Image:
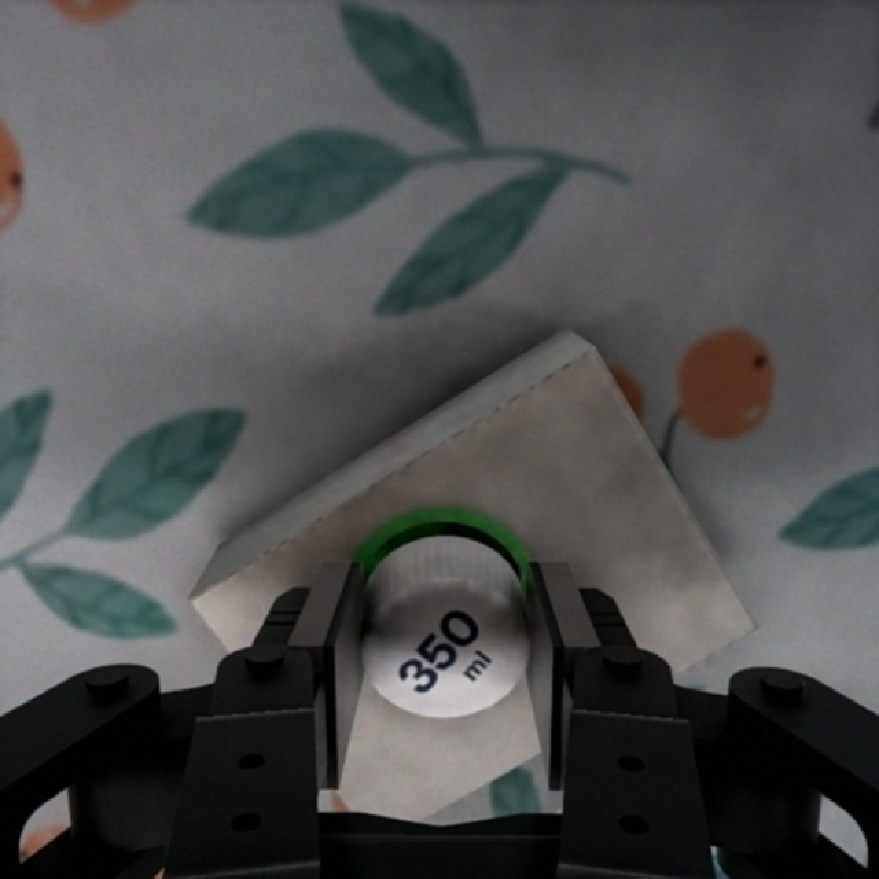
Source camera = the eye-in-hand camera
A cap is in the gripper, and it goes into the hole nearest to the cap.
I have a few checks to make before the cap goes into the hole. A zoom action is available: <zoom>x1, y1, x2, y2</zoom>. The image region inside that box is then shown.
<zoom>280, 390, 590, 700</zoom>
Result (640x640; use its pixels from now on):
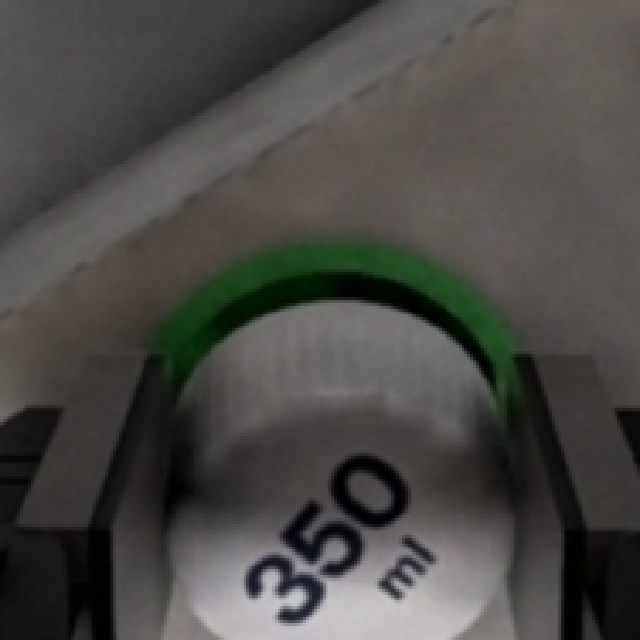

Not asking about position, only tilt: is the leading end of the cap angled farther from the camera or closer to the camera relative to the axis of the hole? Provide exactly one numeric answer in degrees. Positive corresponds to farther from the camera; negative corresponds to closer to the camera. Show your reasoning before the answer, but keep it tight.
Leading end at [335, 441]
10 mm back along its center line: [340, 510]
If it were straight, that would be at [340, 491]
The difference has a component of 19.9 px farther from the camera
At about 10.86 px/mm, that's 19.9 / 10.86 = 1.8 mm
Its back end leans asin(1.8 / 10) = 10° that way, so its leading end points closer to the camera
So: -10

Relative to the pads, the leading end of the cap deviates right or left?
left

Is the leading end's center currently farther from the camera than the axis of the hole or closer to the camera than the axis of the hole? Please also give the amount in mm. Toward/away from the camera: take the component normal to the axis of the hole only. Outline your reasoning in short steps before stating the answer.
Leading end at [335, 441], hole at [332, 438]
Gap along the axis ≈ 5.0 mm
Pushed straight in, it lands at [332, 418]
Its miss has a component of 19.6 px closer to the camera
Scale that way ≈ 10.02 px/mm
Offset = 19.6 / 10.02 = 2.0 mm
So: closer, 2.0 mm

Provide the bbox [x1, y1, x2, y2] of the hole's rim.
[156, 271, 507, 597]

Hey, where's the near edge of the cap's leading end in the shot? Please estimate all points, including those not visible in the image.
[321, 299]

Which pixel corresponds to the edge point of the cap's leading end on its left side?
[170, 456]

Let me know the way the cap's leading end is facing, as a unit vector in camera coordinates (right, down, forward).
[-0.04, -0.41, 0.91]

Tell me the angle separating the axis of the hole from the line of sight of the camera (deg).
24°
